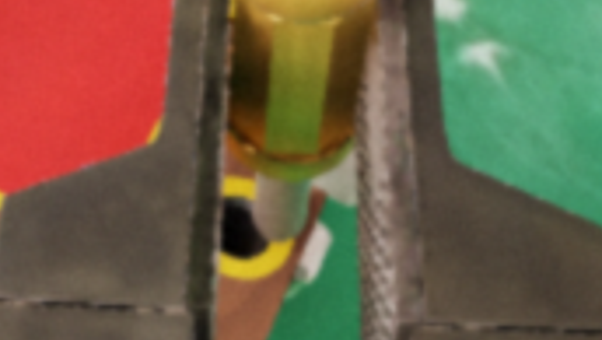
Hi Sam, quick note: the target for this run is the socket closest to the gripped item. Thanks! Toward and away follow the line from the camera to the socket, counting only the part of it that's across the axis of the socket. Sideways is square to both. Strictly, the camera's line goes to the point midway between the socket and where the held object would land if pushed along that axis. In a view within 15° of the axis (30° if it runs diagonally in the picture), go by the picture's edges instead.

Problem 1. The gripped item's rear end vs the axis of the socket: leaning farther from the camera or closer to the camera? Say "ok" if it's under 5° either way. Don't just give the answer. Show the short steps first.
Leading end at (278, 228)
30 mm back along its center line: (292, 88)
If it were straight, that would be at (364, 85)
The difference has a component of 33.8 px closer to the camera
At about 7.99 px/mm, that's 33.8 / 7.99 = 4.2 mm
Its rear end leans asin(4.2 / 30) = 8° that way, so its leading end points farther from the camera
So: Closer

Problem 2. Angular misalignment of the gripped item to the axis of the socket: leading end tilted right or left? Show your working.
Leading end at (278, 228)
30 mm back along its center line: (292, 88)
If it were straight, that would be at (364, 85)
The difference has a component of 60.0 px left
At about 10.3 px/mm, that's 60.0 / 10.3 = 5.8 mm
Its rear end leans asin(5.8 / 30) = 11° that way, so its leading end points right
So: Right

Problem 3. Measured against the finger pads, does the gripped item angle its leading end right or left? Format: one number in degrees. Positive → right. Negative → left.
0
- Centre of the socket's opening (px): (239, 226)
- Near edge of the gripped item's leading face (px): (268, 245)
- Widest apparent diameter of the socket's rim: 63 px
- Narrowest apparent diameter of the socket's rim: 54 px
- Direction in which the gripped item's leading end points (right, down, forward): [-0.03, 0.56, 0.83]
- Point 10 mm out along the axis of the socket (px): (262, 183)

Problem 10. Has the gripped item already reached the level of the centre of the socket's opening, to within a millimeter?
Yes
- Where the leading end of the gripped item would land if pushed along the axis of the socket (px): (275, 232)
